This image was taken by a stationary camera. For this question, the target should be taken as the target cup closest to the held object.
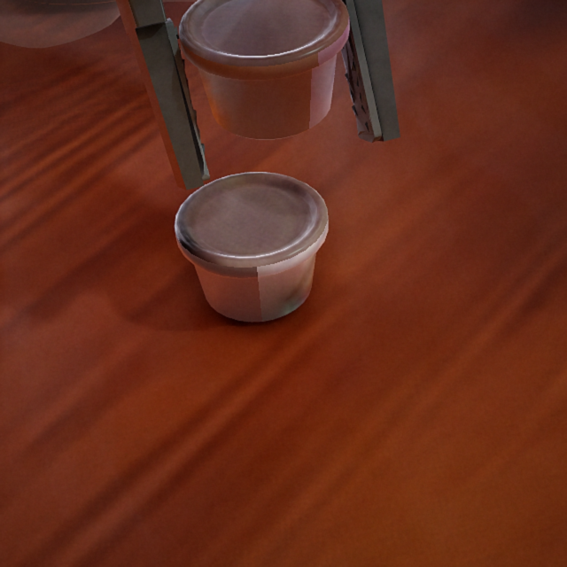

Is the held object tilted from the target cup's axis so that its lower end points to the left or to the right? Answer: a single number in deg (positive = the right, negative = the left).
1
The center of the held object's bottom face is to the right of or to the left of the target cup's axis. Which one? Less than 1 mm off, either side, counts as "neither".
Right
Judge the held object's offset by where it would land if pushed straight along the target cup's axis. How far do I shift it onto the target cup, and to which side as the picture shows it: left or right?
8 mm to the left
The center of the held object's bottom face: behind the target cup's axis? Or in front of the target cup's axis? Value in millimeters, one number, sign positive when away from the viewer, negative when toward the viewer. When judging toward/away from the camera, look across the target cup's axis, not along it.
4
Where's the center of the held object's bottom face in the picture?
(272, 107)
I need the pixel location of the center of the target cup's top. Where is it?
(250, 214)
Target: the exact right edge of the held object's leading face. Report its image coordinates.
(331, 101)
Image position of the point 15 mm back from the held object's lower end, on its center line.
(266, 56)
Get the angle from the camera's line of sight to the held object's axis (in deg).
57
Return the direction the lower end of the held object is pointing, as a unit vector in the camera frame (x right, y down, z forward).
[0.08, 0.75, 0.66]
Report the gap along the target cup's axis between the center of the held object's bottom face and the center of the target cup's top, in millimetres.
30
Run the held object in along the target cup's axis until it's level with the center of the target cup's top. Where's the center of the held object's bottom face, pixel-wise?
(280, 203)
